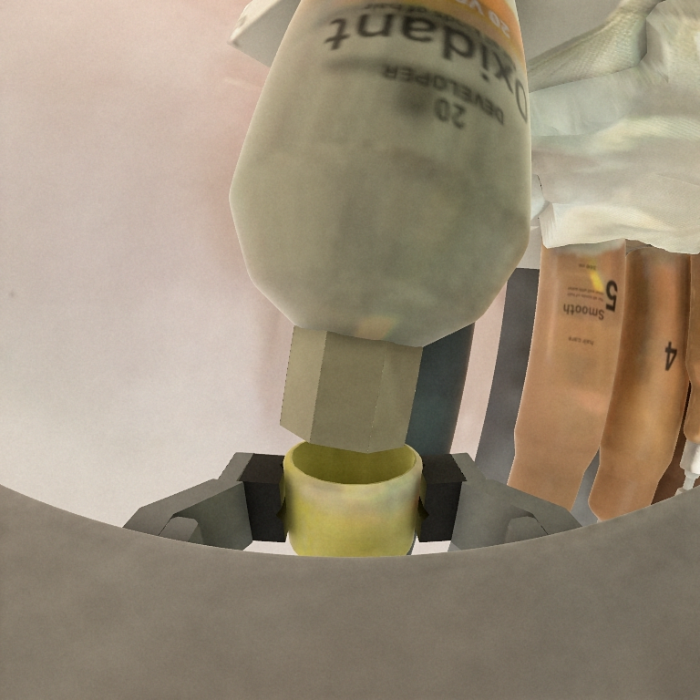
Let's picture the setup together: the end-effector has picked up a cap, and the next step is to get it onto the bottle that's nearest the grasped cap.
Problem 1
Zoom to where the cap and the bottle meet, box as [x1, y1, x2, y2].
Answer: [240, 360, 460, 580]
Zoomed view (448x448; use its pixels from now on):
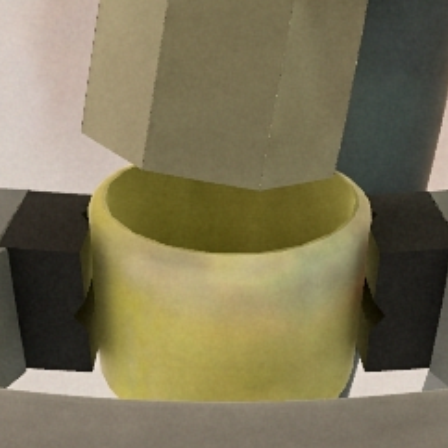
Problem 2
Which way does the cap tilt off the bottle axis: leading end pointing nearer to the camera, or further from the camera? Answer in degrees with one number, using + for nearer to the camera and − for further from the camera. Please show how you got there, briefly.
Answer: Leading end at [230, 193]
20 mm back along its center line: [227, 330]
If it were straight, that would be at [204, 334]
The difference has a component of 5.8 px further from the camera
At about 3.86 px/mm, that's 5.8 / 3.86 = 1.5 mm
Its rear end leans asin(1.5 / 20) = 4° that way, so its leading end points nearer to the camera
Answer: 4
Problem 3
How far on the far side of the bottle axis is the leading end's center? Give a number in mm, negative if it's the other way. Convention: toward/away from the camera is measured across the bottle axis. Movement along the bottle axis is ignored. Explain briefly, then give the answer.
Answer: Leading end at [230, 193], bottle at [210, 142]
Gap along the axis ≈ 7.5 mm
Pushed straight on, it lands at [240, 134]
Its miss has a component of 13.0 px further from the camera
Scale that way ≈ 2.34 px/mm
Offset = 13.0 / 2.34 = 5.6 mm
Answer: 5.6
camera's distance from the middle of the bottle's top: 7.7 cm
